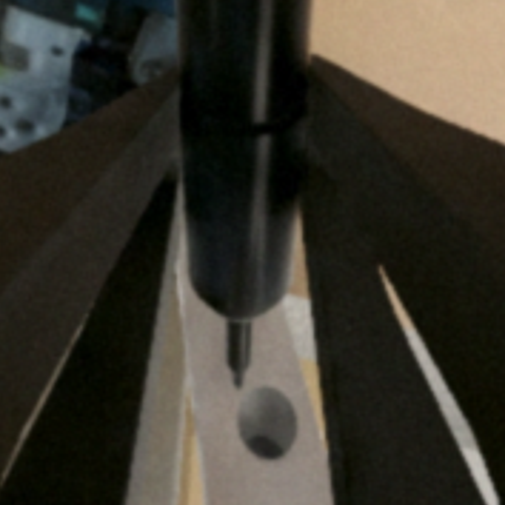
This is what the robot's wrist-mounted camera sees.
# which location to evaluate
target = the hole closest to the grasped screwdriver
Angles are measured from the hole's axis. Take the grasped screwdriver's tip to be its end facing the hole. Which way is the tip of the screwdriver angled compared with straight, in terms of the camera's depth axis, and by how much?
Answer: Toward the camera, 7°
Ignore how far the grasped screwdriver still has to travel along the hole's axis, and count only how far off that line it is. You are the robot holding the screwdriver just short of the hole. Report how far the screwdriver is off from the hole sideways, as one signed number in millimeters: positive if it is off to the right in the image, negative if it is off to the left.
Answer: -6.8 mm
